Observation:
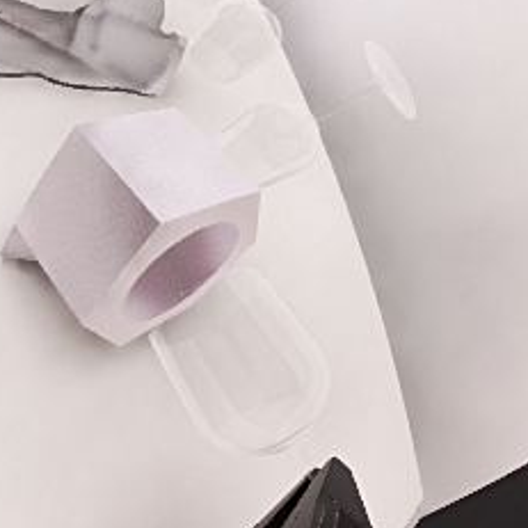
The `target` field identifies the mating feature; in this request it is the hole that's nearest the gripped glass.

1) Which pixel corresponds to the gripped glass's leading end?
(205, 307)
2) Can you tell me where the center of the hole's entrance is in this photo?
(182, 275)
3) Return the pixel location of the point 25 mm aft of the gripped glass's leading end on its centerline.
(237, 355)
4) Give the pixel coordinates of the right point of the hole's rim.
(239, 229)
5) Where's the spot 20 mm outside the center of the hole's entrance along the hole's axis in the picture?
(212, 311)
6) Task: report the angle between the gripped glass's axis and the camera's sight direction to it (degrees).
70
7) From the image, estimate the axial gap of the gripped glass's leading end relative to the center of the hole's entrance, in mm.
14.5
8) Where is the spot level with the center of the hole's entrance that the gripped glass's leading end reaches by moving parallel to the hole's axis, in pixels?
(185, 281)
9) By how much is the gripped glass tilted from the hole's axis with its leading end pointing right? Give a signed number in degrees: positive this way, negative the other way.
6
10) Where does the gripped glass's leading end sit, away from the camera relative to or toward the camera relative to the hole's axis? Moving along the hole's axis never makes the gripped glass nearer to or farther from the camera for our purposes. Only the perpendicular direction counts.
Away
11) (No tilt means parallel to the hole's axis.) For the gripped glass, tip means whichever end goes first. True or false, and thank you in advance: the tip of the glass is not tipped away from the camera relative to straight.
False
